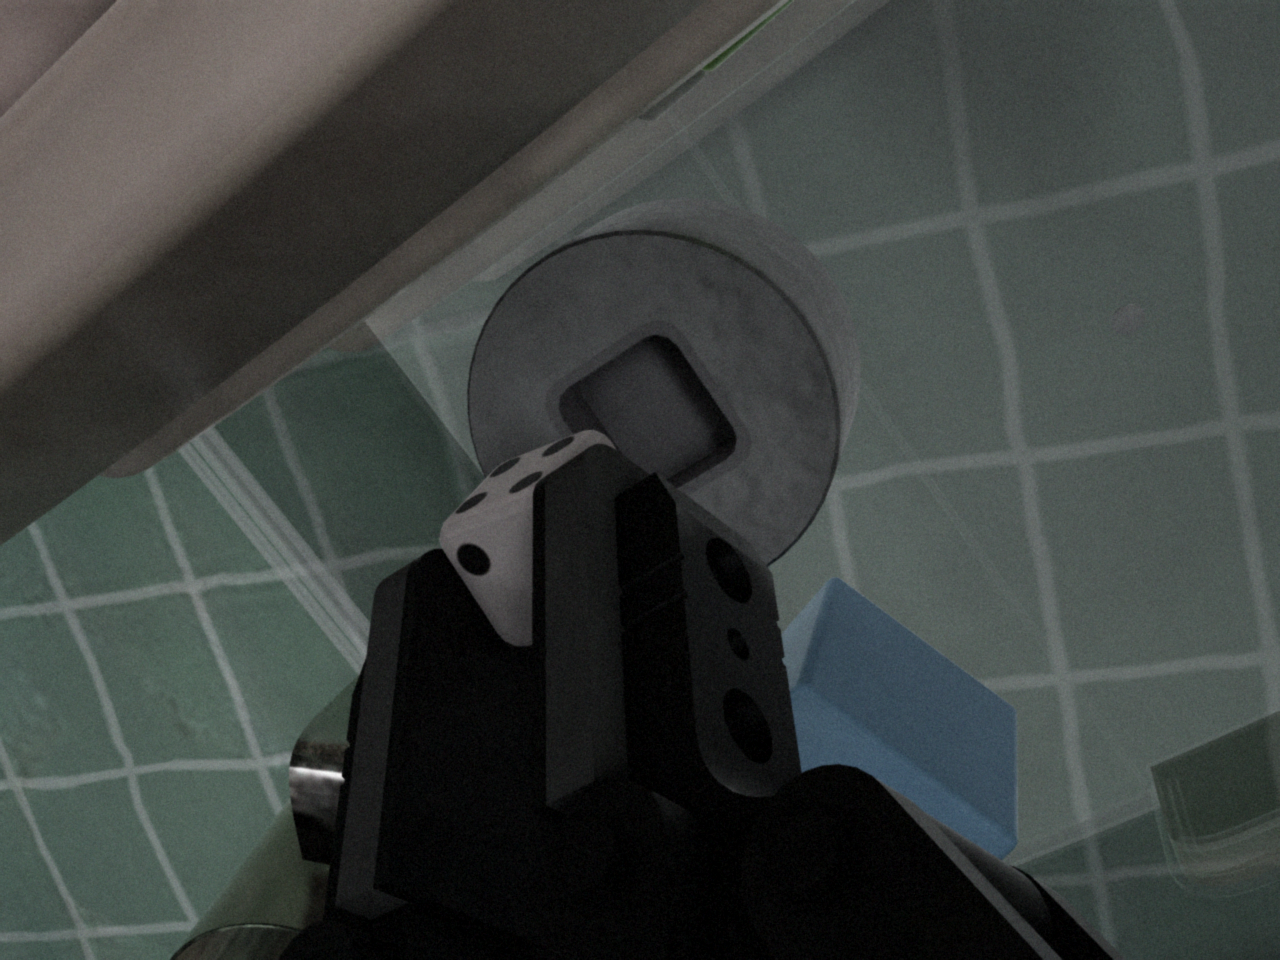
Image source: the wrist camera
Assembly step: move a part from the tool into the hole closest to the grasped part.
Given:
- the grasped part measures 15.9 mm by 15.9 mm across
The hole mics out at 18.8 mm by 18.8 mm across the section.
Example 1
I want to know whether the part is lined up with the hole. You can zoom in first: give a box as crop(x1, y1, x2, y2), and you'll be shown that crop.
crop(390, 240, 850, 700)
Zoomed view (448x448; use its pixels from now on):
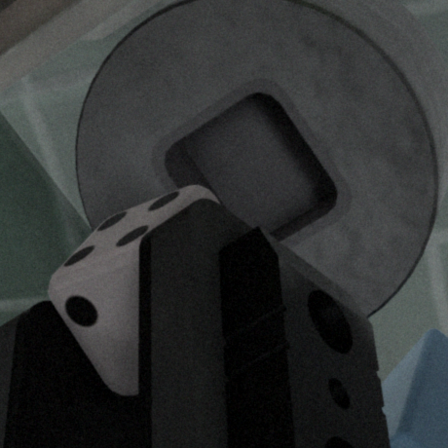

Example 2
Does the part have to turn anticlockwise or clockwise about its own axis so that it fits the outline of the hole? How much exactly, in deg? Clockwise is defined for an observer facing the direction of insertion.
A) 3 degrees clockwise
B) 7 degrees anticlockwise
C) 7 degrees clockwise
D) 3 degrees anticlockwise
B

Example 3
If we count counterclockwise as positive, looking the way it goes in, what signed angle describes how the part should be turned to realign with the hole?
7°

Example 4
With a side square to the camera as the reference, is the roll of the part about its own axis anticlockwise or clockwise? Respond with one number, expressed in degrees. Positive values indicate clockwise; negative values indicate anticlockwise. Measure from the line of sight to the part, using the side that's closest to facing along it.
25

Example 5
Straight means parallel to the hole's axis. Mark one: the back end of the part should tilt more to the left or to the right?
right

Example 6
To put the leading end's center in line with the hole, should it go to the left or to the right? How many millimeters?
Left, 1.1 mm

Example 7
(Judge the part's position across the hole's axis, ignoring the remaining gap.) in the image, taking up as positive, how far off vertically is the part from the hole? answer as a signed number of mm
+1.5 mm

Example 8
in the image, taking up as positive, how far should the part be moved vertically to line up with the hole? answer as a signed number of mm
-1.5 mm

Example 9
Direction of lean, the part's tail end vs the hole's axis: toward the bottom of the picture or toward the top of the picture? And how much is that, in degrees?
Down, 10 degrees

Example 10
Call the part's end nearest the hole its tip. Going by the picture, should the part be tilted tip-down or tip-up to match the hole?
tip-down

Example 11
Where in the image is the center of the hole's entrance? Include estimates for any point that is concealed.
x=249, y=178

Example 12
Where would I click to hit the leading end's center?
x=191, y=252

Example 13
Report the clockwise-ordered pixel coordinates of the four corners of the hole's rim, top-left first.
x=155, y=155, x=266, y=83, x=347, y=202, x=234, y=268

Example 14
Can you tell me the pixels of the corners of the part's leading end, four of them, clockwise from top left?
x=103, y=214, x=210, y=172, x=280, y=291, x=173, y=325

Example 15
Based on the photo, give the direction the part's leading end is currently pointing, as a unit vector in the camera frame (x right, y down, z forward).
[0.38, -0.49, 0.79]

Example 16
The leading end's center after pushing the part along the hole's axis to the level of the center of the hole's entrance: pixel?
x=258, y=168

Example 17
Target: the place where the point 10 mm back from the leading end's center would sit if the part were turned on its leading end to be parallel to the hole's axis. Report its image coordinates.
x=163, y=287
